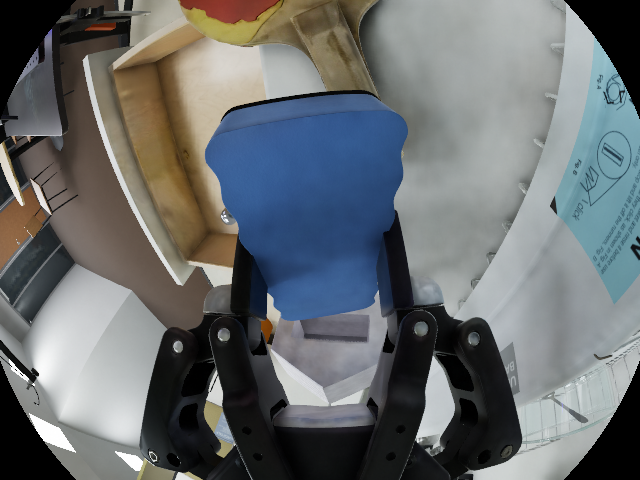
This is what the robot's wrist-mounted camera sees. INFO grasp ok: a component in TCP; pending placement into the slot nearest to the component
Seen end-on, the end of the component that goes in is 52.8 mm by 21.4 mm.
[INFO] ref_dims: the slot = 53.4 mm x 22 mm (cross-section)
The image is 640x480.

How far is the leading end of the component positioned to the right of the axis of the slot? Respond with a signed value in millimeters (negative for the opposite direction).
-0.2
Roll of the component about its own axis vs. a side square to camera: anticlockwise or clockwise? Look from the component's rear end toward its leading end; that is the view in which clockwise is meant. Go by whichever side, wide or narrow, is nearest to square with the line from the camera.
anticlockwise
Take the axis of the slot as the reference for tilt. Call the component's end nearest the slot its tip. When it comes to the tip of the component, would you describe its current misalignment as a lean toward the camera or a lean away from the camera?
Away
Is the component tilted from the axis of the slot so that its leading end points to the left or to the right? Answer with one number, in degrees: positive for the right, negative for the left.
-1
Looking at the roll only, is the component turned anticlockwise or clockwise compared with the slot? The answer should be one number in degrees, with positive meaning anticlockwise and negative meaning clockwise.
+16
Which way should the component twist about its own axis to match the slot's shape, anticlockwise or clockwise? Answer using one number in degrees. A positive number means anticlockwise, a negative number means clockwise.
-16
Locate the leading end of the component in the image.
(326, 299)
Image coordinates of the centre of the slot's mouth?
(331, 326)
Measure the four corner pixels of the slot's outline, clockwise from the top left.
(296, 311), (370, 314), (369, 342), (290, 337)
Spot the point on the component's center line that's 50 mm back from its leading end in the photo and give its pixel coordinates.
(319, 243)
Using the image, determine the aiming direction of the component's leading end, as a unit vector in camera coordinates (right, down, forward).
[0.08, 0.66, 0.75]
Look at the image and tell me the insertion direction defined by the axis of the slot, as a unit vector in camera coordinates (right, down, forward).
[0.11, 0.77, 0.63]
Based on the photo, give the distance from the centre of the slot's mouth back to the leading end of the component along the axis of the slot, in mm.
33.0 mm
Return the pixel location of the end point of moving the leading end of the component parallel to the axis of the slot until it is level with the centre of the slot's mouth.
(330, 326)
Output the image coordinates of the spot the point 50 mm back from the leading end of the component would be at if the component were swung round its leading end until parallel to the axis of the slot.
(316, 231)
